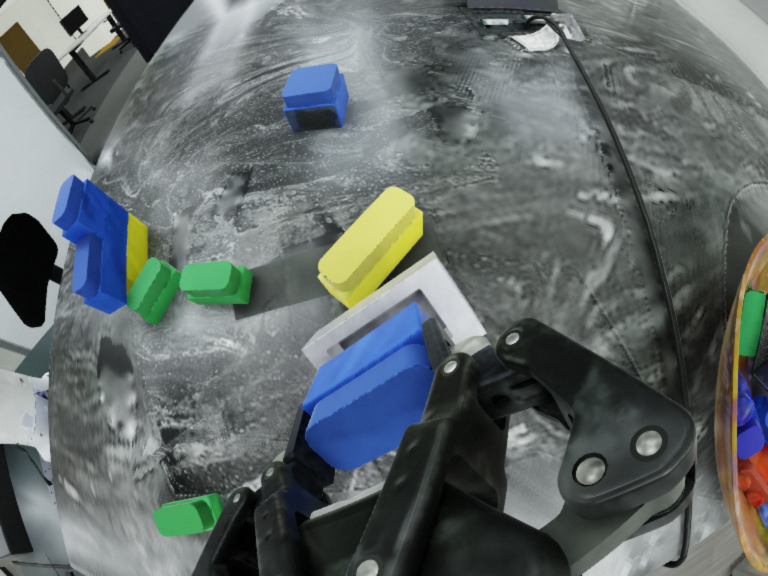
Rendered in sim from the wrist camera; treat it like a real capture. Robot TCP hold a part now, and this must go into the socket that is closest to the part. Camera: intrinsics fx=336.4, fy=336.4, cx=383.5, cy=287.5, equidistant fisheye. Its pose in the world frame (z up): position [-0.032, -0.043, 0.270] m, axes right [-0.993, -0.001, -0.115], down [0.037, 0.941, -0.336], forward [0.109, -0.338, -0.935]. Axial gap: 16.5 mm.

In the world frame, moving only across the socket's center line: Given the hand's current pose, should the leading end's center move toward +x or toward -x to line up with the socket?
-x
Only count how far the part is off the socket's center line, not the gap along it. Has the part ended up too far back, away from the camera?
Yes
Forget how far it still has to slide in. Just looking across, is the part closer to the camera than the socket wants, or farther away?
farther away
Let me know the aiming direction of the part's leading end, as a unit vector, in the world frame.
[0.06, -0.55, -0.83]
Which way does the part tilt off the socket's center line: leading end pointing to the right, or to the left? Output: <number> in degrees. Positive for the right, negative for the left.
-4
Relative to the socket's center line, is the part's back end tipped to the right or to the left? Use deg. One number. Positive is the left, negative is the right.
-4
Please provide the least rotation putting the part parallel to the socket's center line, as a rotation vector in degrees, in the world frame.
[2, 3, -2]
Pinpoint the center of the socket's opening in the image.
(388, 344)
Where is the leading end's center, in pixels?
(383, 359)
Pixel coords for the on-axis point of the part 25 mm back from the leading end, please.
(381, 383)
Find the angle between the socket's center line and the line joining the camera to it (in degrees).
23°
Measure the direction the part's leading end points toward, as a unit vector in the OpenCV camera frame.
[0.03, -0.24, 0.97]
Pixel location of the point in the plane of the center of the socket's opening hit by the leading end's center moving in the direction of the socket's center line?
(386, 346)
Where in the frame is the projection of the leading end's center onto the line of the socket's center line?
(385, 356)
